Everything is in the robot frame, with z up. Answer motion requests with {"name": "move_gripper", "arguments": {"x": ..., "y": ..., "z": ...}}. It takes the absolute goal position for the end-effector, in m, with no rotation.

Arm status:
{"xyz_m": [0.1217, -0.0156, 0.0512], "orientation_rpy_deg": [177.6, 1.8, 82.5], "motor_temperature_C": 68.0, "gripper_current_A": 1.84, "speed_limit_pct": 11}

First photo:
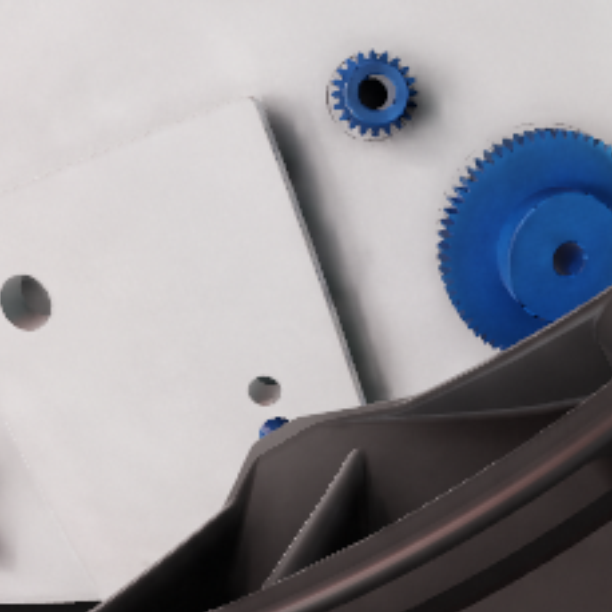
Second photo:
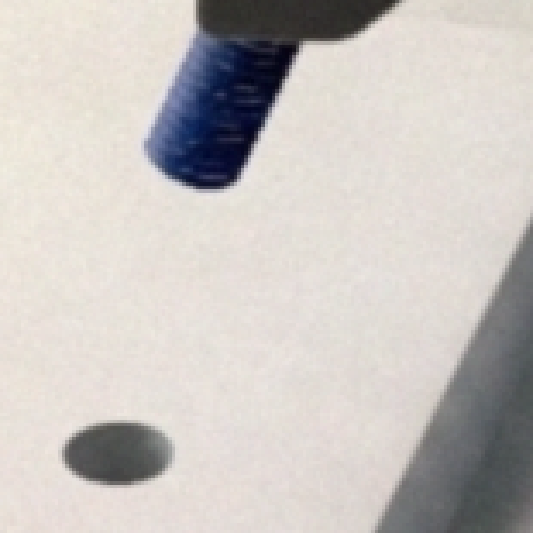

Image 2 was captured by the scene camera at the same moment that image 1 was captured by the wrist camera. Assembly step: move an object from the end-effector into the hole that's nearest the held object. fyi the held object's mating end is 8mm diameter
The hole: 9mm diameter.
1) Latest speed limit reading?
11%
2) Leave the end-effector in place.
{"name": "move_gripper", "arguments": {"x": 0.1217, "y": -0.0156, "z": 0.0512}}
